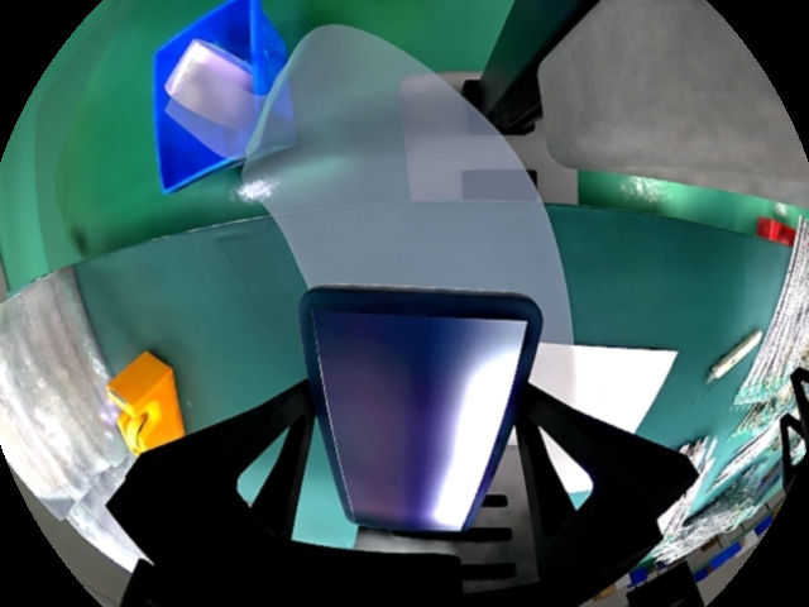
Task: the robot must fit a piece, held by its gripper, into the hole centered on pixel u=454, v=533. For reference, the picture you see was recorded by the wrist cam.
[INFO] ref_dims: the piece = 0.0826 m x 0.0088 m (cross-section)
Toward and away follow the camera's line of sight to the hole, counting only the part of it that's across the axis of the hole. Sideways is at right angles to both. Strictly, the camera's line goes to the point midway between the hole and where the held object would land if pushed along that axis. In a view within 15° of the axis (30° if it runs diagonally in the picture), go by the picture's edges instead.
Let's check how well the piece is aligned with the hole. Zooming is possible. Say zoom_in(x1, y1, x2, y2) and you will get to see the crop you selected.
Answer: zoom_in(170, 170, 600, 600)
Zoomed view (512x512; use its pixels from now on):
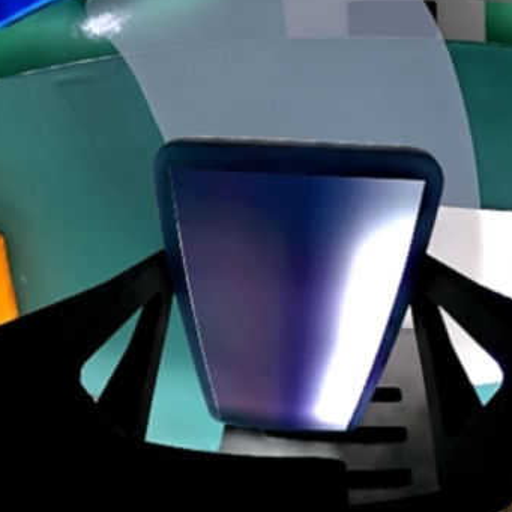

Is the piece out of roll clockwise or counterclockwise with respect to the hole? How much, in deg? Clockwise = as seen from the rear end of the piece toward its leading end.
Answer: counterclockwise, 1 degree

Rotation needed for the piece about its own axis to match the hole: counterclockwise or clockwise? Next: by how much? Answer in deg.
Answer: clockwise, 1 degree

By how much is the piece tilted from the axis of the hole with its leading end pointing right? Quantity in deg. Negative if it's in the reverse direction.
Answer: 4

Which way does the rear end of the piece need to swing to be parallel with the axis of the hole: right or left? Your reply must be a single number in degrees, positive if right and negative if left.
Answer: 4

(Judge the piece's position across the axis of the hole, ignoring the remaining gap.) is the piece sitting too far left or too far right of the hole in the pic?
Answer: too far left

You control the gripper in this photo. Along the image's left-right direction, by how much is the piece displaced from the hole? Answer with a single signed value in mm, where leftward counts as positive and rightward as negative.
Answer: +31 mm

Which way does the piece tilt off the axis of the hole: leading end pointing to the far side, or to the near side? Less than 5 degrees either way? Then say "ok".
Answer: ok

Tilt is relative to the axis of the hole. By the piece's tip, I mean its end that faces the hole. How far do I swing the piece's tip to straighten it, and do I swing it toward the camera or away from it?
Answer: 3°, toward the camera
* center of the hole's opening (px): (338, 434)
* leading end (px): (283, 425)
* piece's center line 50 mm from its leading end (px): (285, 385)
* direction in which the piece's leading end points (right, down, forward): [-0.01, 0.91, 0.40]
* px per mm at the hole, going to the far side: 1.4
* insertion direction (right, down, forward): [-0.10, 0.91, 0.39]
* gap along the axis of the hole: 4 mm
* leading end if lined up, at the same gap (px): (339, 431)
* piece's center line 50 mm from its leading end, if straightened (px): (295, 385)
